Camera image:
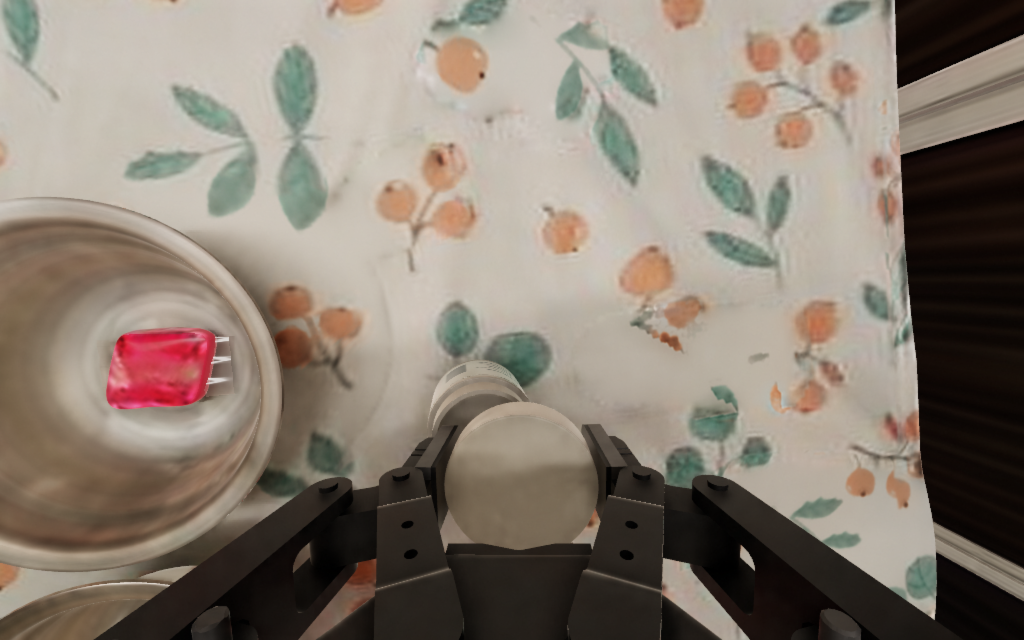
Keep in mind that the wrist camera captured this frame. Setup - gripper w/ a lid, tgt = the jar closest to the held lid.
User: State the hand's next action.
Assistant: Tilt the lid's back end 10.2 deg to the right, pivoting on its leading end. Move the lid 10.8 mm to the left and 5.9 mm toward the viewer. Then guide it straight on.
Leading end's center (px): (521,469)
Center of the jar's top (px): (484,440)
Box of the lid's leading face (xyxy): [451, 401, 592, 534]
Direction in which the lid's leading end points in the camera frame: [0.03, -0.12, 0.99]
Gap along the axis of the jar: 19.4 mm
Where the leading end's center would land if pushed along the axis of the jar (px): (513,446)
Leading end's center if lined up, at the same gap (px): (488,463)
